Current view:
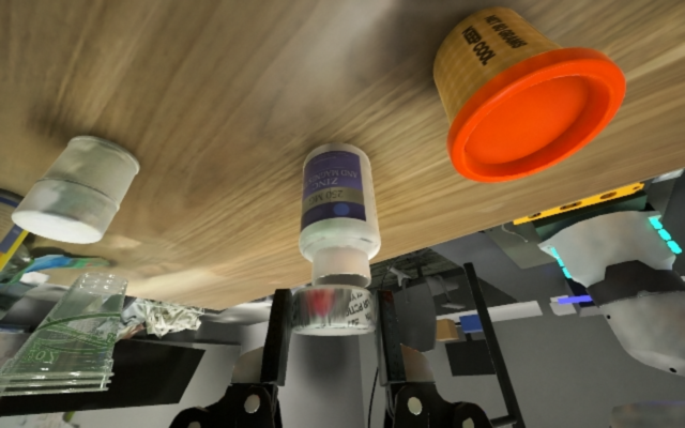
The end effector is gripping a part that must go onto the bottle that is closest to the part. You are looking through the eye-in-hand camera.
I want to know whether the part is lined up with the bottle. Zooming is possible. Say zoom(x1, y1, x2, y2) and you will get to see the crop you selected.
zoom(240, 240, 390, 390)
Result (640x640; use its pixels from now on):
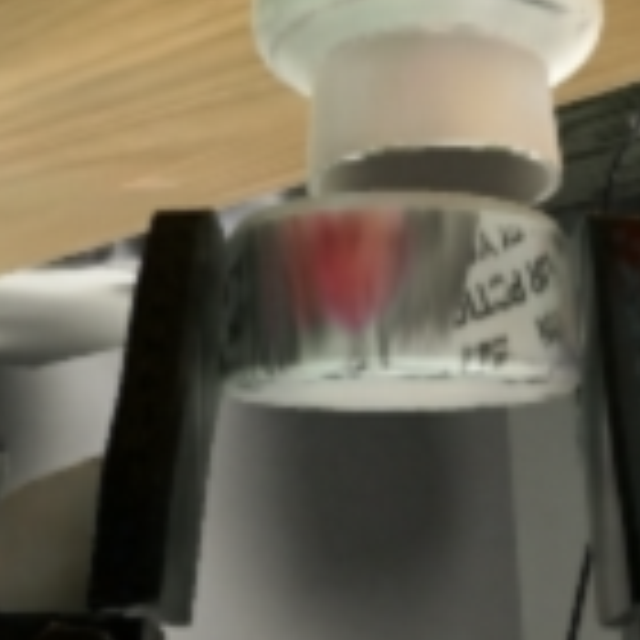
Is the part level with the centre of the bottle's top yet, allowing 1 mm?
no
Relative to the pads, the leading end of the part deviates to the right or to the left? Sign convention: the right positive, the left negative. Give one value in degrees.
-0.9
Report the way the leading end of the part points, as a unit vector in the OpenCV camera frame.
[-0.02, -0.87, 0.49]
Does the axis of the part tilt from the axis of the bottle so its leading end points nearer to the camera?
yes
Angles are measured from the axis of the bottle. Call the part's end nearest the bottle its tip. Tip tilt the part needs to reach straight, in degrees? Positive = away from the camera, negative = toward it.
+3.7°
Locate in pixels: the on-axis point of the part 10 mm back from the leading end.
(396, 319)
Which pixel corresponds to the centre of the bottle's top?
(434, 187)
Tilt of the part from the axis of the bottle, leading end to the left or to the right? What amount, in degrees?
1.1° right
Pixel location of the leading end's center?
(396, 228)
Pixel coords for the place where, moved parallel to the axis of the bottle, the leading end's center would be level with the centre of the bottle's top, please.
(395, 185)
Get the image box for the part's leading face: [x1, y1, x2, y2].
[229, 187, 560, 259]
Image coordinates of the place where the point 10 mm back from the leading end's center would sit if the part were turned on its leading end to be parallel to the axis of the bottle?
(397, 318)
